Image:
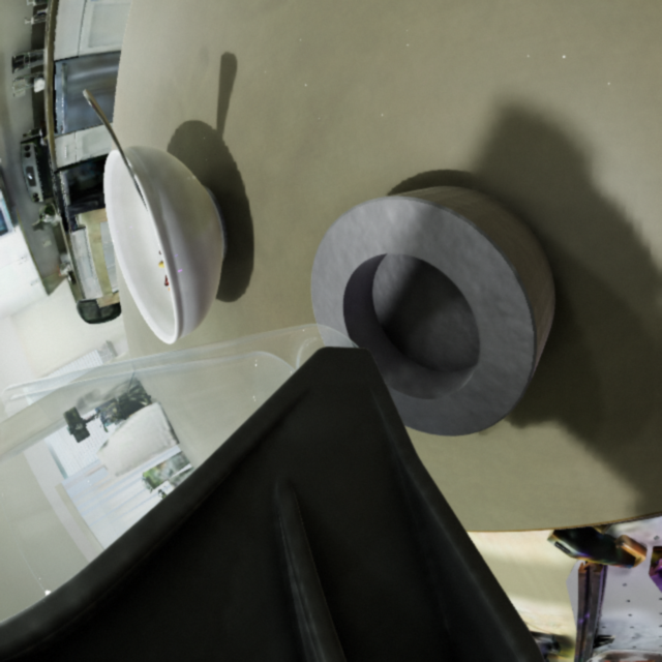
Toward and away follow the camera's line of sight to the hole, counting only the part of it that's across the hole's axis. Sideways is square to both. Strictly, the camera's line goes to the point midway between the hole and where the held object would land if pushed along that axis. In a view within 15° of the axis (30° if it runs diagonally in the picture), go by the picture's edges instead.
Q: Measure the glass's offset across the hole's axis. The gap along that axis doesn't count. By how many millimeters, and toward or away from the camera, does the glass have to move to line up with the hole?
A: 9.7 mm toward the camera.

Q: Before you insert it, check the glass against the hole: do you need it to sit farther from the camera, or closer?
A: Closer

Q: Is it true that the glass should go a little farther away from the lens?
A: No

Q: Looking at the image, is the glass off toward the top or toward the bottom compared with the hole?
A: It's off toward the bottom of the image.

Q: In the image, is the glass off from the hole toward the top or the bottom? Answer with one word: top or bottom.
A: bottom

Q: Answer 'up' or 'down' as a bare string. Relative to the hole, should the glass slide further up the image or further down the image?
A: up

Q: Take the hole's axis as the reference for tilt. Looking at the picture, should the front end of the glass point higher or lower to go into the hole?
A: higher

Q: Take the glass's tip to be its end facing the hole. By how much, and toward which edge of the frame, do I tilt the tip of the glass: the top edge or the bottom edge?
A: 7° toward the top edge

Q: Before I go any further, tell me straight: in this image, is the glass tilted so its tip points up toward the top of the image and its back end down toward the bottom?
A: No
